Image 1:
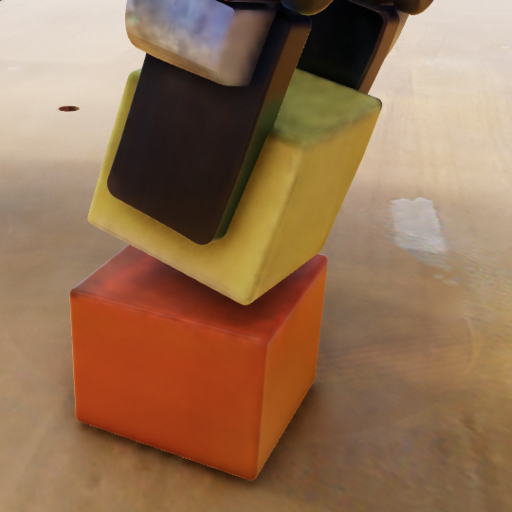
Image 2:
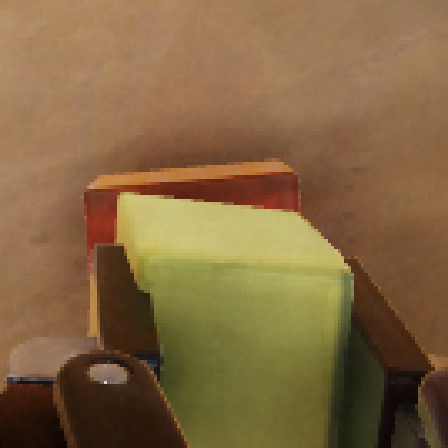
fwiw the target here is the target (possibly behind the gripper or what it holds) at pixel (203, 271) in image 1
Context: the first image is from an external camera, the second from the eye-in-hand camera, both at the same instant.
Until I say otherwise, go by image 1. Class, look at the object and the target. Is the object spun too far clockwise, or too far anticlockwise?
clockwise
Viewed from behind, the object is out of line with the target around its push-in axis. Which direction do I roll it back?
Counterclockwise
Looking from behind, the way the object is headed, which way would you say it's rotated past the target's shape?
Clockwise.
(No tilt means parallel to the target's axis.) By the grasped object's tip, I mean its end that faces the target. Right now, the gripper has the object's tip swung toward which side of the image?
Left
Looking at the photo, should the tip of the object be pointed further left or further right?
It should be pointed further right.
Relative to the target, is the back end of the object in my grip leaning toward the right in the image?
Yes
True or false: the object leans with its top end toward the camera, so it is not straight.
True
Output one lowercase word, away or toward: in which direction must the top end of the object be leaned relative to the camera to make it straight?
away
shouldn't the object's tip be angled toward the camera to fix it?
yes
